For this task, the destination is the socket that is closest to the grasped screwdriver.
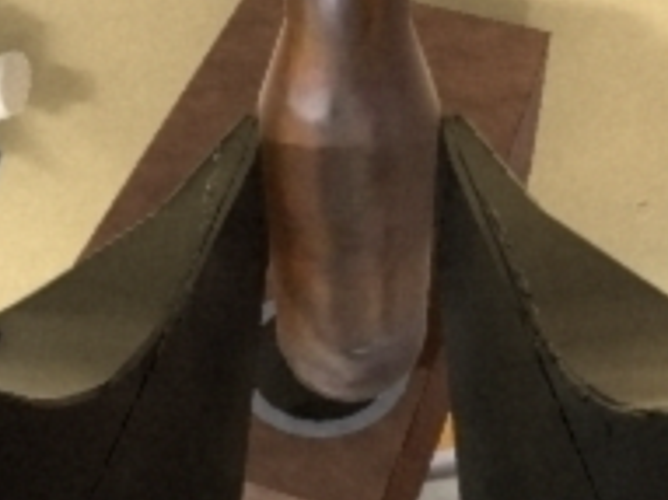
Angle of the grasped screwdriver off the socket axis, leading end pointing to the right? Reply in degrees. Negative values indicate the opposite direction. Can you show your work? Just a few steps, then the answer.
Leading end at [351, 353]
50 mm back along its center line: [348, 110]
If it were straight, that would be at [349, 123]
The difference has a component of 0.4 px to the right
At about 8.76 px/mm, that's 0.4 / 8.76 = 0.0 mm
Its tail end leans asin(0.0 / 50) = 0° that way
Answer: 0

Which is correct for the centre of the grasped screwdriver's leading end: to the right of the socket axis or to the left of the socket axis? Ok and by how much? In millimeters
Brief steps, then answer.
Leading end at [351, 353], socket at [320, 359]
Gap along the axis ≈ 4.9 mm
Pushed straight in, it lands at [351, 370]
Its miss has a component of 30.6 px to the right
Scale that way ≈ 6.81 px/mm
Offset = 30.6 / 6.81 = 4.5 mm
Answer: Right, 4.5 mm

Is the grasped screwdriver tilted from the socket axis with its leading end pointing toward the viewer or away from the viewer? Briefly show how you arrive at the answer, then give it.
Leading end at [351, 353]
50 mm back along its center line: [348, 110]
If it were straight, that would be at [349, 123]
The difference has a component of 12.9 px away from the viewer
At about 6.39 px/mm, that's 12.9 / 6.39 = 2.0 mm
Its tail end leans asin(2.0 / 50) = 2° that way, so its leading end points toward the viewer
Answer: Toward

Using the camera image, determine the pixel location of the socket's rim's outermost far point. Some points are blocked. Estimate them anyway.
[319, 300]

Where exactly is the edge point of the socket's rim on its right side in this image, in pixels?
[393, 357]

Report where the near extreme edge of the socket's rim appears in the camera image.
[322, 421]

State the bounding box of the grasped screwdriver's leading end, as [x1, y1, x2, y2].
[287, 304, 414, 406]

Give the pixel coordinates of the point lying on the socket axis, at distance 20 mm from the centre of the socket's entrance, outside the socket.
[317, 283]

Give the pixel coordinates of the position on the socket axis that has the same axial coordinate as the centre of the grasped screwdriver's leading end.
[319, 342]

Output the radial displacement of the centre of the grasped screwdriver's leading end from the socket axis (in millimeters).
5.0 mm
